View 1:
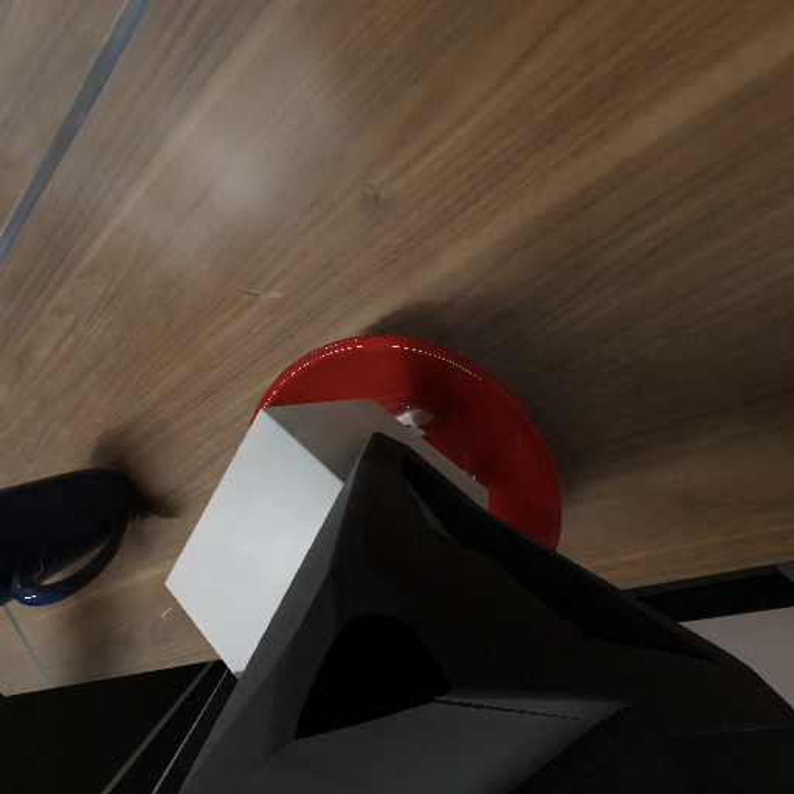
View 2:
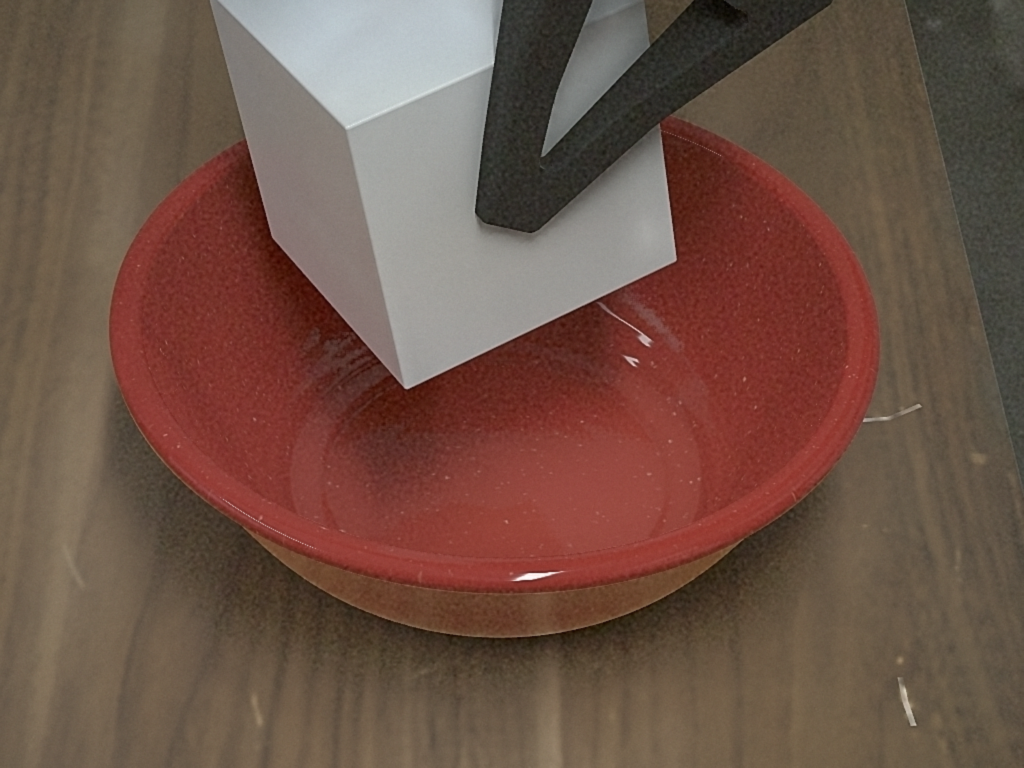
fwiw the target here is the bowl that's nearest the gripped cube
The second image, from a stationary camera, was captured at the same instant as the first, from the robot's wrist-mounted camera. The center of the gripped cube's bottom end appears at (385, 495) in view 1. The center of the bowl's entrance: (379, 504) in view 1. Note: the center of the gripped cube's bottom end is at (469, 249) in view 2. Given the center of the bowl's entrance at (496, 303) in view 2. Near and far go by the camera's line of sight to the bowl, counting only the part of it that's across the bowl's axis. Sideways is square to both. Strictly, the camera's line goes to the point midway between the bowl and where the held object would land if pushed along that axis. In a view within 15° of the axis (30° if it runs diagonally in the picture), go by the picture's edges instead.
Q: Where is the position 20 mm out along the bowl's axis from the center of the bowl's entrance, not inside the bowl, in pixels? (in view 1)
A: (363, 529)
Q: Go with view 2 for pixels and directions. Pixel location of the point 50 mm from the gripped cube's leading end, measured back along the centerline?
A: (431, 56)
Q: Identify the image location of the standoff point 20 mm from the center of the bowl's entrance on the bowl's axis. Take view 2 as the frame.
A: (496, 231)
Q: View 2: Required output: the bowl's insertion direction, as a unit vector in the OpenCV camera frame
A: [0.00, 0.74, 0.68]
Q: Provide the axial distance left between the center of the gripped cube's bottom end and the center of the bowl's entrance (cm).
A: 0.7 cm
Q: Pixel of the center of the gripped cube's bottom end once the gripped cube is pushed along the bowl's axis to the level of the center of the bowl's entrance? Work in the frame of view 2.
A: (469, 274)
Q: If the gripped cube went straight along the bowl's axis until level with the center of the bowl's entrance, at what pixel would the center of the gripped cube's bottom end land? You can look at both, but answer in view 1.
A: (390, 488)
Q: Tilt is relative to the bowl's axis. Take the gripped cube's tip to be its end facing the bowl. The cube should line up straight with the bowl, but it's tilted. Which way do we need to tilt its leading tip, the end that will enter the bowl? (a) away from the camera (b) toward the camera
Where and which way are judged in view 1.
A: b
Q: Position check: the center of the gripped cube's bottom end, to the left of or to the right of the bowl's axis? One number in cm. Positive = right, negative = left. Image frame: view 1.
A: 0.0
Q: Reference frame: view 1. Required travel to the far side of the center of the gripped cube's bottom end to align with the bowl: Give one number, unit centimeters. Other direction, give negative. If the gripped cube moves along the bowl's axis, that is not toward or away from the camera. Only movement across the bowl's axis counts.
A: 1.1
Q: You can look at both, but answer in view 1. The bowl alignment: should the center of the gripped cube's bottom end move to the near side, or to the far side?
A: Far side
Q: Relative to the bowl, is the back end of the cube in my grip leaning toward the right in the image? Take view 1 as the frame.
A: No
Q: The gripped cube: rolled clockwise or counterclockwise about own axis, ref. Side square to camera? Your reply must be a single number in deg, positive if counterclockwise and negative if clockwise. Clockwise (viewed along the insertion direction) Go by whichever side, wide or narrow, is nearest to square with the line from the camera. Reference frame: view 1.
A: 7.0
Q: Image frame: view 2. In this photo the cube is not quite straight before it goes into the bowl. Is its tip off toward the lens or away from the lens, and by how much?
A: Toward the lens, 1.7°
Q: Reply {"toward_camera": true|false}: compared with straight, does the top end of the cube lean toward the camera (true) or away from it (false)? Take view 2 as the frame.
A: {"toward_camera": false}
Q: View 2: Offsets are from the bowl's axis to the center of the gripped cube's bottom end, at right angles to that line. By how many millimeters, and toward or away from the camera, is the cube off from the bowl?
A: 10 mm away from the camera.
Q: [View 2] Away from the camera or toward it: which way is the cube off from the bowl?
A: away
